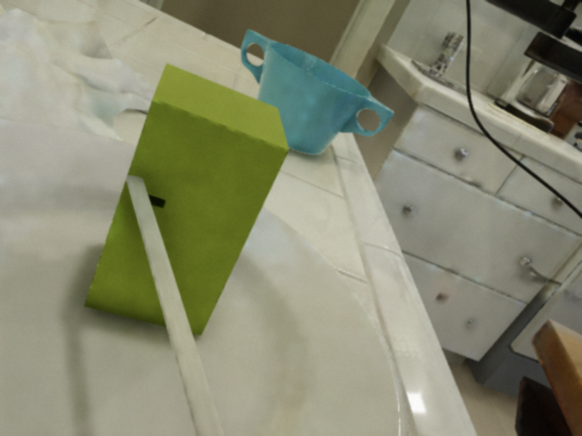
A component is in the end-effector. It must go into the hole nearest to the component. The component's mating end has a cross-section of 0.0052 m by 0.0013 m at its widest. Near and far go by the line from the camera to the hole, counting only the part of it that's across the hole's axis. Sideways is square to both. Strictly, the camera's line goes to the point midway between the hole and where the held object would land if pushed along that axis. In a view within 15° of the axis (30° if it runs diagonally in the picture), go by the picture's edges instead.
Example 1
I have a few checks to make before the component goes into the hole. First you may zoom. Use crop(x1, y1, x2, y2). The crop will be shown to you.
crop(70, 110, 190, 230)
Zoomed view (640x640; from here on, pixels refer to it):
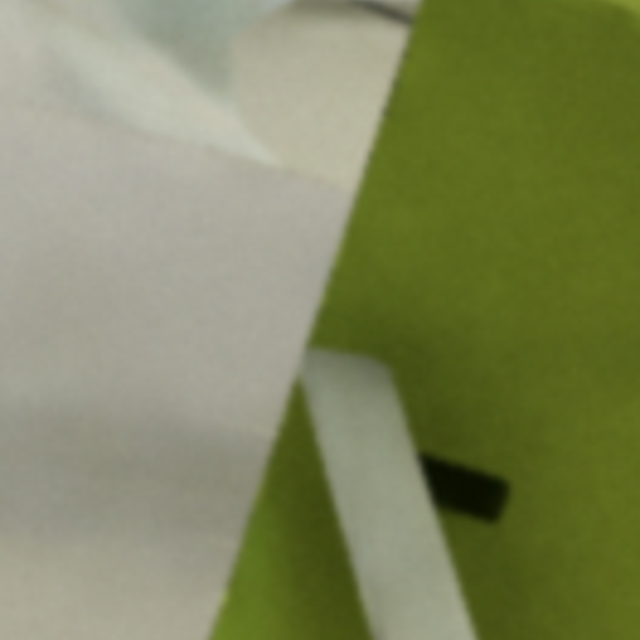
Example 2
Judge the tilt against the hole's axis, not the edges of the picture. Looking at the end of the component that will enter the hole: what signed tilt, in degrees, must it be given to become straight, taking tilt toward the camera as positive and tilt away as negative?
-2°
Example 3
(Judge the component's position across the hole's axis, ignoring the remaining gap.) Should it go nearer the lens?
No
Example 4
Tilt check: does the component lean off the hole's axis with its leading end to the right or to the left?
Left
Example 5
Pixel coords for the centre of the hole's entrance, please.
[446, 485]
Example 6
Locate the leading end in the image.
[341, 362]
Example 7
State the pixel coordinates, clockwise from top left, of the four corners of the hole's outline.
[394, 443], [514, 483], [498, 526], [378, 487]
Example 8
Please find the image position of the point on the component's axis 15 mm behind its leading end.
[386, 520]
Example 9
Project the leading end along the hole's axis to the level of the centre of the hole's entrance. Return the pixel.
[345, 352]
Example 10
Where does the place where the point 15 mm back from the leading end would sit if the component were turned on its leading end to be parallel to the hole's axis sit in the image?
[296, 492]
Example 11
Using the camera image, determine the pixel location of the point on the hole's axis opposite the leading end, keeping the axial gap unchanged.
[444, 496]
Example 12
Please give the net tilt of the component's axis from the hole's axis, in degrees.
18
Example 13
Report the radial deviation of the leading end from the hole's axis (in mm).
9.6
